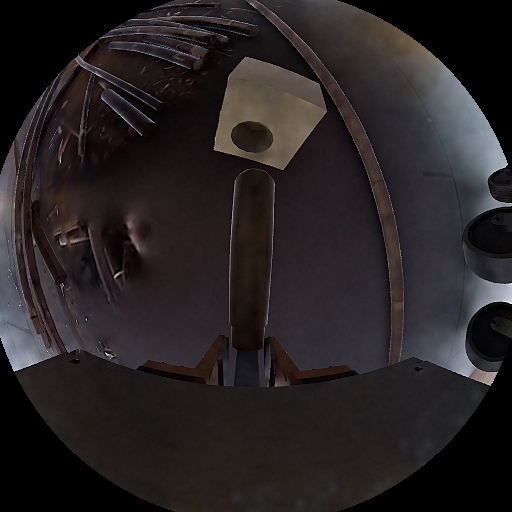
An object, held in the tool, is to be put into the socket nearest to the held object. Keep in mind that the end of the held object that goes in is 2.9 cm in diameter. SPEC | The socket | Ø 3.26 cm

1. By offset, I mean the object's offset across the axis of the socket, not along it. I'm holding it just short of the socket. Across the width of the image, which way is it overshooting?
To the right.

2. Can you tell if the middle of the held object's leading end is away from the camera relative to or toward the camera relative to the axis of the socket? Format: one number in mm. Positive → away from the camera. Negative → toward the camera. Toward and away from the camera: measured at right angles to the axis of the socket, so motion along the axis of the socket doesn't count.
+14.8

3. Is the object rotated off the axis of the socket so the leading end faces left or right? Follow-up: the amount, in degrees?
left, 7°

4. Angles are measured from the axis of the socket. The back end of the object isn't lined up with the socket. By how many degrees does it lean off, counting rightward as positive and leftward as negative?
+7°

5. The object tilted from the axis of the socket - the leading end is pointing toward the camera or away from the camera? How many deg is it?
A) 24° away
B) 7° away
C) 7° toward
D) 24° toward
C

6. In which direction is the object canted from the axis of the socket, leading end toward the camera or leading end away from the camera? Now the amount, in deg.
toward, 7°
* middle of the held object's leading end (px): (255, 175)
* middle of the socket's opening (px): (251, 137)
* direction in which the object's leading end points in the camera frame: [0.04, -0.99, 0.12]
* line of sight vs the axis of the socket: 39°
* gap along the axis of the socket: 25.1 mm
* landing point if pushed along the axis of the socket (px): (259, 153)
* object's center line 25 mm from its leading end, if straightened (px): (249, 203)
